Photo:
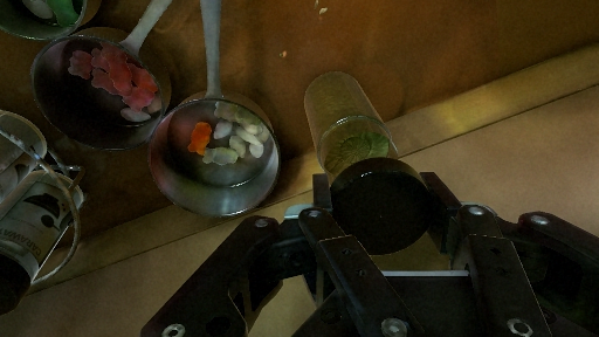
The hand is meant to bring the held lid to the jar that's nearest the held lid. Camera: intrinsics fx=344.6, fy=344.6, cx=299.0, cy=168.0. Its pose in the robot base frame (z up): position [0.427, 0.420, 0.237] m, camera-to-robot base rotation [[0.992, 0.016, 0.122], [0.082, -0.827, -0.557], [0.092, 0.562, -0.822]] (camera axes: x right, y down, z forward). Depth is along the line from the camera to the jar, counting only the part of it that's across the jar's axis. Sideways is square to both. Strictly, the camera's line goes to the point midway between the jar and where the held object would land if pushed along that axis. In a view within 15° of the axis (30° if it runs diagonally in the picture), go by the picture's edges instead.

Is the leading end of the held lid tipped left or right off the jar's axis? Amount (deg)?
Right, 3°
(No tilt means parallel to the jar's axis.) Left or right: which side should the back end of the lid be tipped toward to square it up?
Right
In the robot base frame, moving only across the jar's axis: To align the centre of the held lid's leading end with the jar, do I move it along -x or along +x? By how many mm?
+x, 0.3 mm
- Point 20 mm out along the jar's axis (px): [364, 172]
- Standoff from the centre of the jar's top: 42.5 mm
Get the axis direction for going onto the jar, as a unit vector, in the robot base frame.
[0.00, 0.00, -1.00]
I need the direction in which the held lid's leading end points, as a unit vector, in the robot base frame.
[0.12, -0.10, -0.99]
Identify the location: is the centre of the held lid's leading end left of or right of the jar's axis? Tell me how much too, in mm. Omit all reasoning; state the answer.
Left, 0.2 mm
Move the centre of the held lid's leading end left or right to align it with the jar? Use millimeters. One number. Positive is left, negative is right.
-0.2
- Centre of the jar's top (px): [355, 152]
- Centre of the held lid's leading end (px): [375, 200]
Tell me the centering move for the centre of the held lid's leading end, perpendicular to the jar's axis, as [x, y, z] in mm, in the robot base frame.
[0.3, -0.1, 0.0]
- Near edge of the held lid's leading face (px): [359, 160]
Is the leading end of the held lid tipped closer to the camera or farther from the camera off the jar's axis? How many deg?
Farther, 9°
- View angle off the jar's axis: 35°
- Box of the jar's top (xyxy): [322, 122, 388, 179]
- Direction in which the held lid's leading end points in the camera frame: [0.02, -0.47, 0.88]
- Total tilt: 9°
